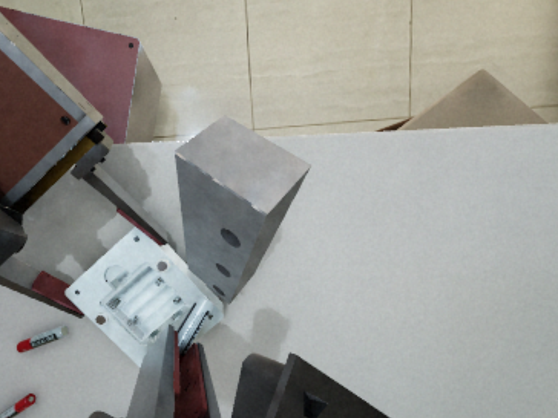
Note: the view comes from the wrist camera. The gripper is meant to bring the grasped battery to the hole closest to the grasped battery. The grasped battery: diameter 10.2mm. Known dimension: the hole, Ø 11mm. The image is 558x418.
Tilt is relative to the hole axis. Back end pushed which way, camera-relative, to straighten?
Toward the camera.
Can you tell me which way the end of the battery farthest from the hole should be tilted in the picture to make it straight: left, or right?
Left
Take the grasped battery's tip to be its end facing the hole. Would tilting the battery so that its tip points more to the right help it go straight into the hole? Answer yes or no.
yes
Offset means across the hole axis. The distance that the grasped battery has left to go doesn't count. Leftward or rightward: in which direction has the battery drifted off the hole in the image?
Rightward
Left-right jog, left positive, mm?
3.8 mm
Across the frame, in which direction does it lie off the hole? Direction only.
right
